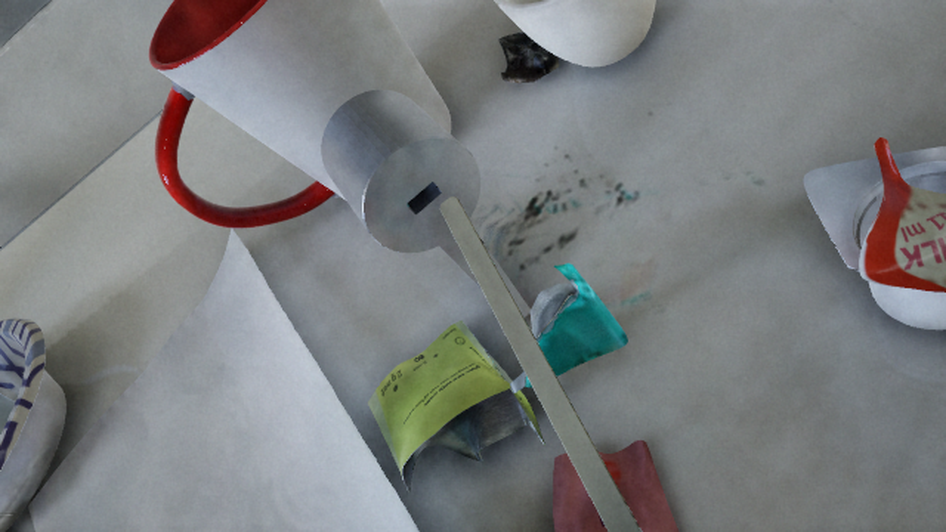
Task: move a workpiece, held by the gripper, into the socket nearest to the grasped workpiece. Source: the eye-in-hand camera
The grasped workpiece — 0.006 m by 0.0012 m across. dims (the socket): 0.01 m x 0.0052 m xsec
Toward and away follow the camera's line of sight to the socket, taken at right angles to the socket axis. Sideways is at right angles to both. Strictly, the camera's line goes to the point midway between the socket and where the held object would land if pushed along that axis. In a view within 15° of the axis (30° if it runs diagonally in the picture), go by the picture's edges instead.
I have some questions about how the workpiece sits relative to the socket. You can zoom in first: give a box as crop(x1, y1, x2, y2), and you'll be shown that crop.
crop(380, 130, 530, 280)
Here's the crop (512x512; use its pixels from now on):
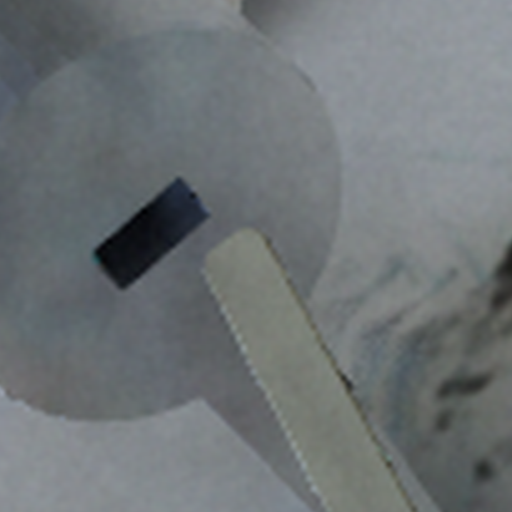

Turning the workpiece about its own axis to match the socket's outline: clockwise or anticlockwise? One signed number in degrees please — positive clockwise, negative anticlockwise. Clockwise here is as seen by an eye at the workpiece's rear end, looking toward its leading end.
3

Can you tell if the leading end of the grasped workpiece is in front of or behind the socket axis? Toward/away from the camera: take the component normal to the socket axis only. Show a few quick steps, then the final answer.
Leading end at (228, 241), socket at (151, 234)
Gap along the axis ≈ 2.7 mm
Pushed straight in, it lands at (214, 227)
Its miss has a component of 37.6 px away from the viewer
Scale that way ≈ 9.61 px/mm
Offset = 37.6 / 9.61 = 3.9 mm
So: behind

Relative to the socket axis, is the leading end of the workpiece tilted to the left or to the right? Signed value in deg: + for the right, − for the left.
11

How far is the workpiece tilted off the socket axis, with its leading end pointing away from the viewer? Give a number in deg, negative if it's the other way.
-12

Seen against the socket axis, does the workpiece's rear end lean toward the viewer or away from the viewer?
away
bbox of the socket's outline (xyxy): [88, 175, 212, 293]
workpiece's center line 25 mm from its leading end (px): (347, 466)
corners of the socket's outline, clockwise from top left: (88, 255), (180, 175), (212, 214), (121, 293)
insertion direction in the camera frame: [-0.46, -0.53, 0.72]
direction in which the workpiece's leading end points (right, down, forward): [-0.39, -0.74, 0.55]
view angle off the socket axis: 37°
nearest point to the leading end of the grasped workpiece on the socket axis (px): (164, 249)
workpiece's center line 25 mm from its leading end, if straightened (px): (370, 394)
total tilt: 16°
